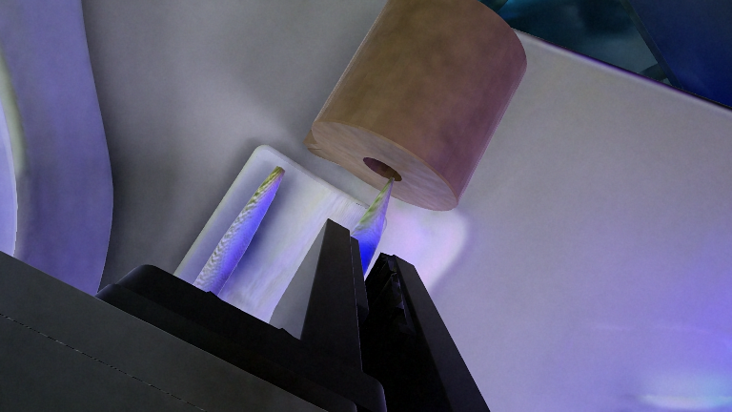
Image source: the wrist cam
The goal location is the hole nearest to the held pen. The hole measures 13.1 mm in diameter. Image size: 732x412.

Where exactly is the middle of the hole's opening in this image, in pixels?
[382, 169]
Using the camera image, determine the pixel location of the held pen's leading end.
[392, 178]
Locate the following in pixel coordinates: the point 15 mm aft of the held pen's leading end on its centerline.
[373, 219]
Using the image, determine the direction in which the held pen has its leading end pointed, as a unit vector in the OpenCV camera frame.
[0.38, -0.81, 0.45]
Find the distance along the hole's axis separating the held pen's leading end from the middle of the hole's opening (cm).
0.09
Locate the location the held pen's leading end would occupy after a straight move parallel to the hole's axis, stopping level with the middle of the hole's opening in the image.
[393, 175]
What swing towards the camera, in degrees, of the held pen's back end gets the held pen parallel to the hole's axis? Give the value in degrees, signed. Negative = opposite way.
-15.3
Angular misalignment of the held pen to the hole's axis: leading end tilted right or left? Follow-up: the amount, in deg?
3.5° left
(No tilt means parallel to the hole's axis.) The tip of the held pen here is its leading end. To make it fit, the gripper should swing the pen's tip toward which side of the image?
Right
